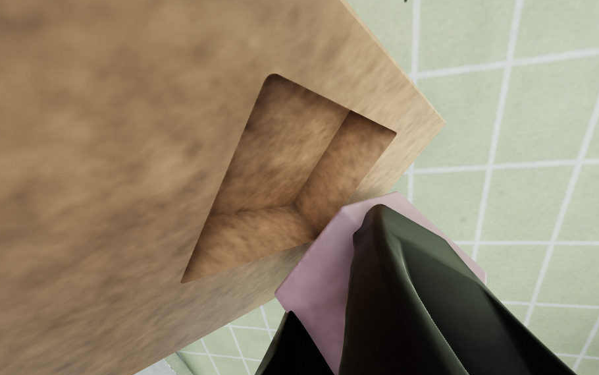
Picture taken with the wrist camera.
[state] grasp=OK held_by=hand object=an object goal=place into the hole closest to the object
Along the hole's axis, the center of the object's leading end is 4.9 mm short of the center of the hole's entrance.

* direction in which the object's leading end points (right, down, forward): [-0.64, -0.69, 0.33]
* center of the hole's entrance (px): (305, 197)

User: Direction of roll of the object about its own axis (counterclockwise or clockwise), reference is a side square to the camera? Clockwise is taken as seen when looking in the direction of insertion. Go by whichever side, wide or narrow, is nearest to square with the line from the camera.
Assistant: counterclockwise
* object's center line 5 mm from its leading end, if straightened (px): (351, 249)

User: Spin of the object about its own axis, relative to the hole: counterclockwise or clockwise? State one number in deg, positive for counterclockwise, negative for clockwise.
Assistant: 1
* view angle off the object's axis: 79 degrees
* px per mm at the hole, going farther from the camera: 2.2
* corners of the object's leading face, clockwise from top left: (341, 204), (397, 189), (339, 253), (271, 294)

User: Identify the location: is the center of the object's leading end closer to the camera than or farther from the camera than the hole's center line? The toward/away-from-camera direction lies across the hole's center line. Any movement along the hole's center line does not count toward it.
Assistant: farther

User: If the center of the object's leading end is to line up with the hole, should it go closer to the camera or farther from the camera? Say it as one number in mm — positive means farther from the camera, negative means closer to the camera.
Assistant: -24.4

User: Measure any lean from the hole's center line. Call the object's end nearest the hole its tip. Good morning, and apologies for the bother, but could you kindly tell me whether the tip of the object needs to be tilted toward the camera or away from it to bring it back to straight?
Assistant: Away

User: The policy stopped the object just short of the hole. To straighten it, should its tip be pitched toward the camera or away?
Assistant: Its tip should be pitched away from the camera.
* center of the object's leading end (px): (340, 236)
